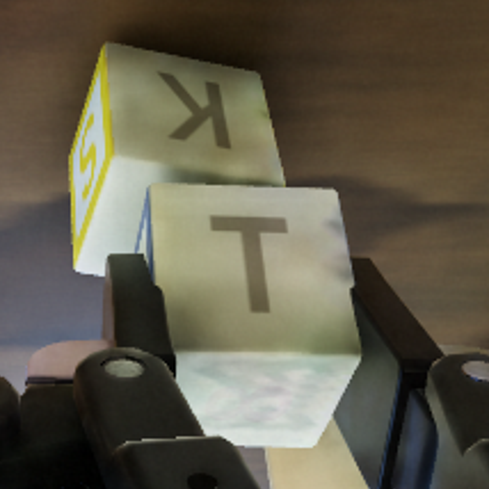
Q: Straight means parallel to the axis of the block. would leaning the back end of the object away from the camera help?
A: no
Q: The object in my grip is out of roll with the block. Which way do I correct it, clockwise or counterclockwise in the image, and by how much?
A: Clockwise, by 9°.
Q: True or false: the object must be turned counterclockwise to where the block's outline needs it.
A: False
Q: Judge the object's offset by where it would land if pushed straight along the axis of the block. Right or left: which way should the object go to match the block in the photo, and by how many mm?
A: Left, 8 mm
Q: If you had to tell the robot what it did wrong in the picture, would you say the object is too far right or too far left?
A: I'd say it's too far right.
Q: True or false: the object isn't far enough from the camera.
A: False
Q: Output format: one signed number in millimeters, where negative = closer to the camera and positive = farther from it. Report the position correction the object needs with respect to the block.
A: -2
